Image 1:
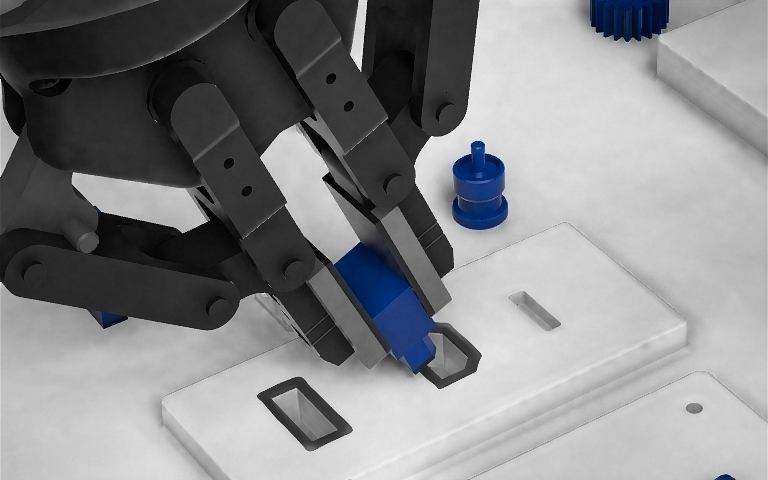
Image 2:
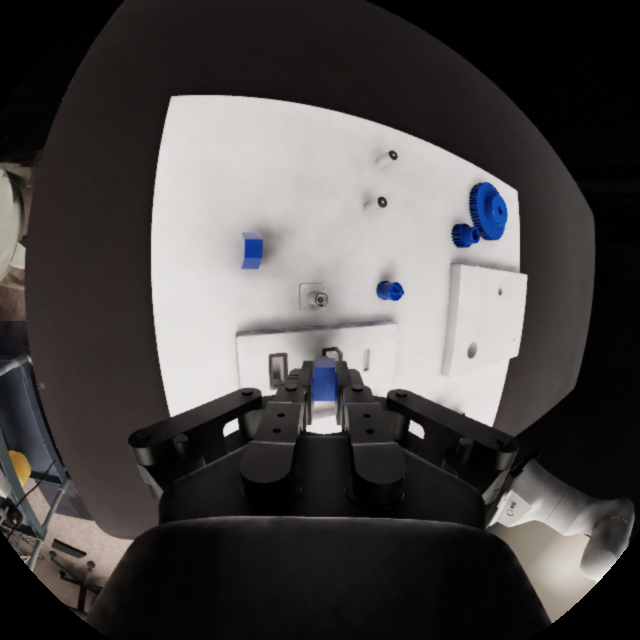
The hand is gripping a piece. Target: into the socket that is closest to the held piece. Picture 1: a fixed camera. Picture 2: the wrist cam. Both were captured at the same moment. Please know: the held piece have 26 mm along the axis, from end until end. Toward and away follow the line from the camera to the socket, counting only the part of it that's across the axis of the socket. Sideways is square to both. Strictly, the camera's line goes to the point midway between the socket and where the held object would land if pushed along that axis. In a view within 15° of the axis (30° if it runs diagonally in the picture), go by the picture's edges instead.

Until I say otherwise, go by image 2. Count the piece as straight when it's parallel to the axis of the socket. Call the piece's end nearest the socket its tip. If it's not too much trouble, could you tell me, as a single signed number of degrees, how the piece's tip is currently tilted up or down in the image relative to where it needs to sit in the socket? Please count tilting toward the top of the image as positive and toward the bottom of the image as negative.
+15°
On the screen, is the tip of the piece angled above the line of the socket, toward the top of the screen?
Yes
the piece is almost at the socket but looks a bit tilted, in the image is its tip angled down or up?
its tip is angled up.
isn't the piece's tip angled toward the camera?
no
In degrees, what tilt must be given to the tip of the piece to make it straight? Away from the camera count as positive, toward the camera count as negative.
-17°
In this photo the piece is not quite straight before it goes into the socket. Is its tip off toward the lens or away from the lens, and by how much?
Away from the lens, 17°
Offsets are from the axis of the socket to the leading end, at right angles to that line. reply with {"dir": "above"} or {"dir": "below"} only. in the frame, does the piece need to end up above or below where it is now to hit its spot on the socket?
{"dir": "above"}
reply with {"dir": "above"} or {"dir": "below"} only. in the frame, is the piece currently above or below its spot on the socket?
{"dir": "below"}
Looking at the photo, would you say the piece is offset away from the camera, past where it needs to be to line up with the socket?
No
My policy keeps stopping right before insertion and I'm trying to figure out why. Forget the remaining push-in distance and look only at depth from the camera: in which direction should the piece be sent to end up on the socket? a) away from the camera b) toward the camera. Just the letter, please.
a
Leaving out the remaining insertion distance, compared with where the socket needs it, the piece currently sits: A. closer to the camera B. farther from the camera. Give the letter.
A
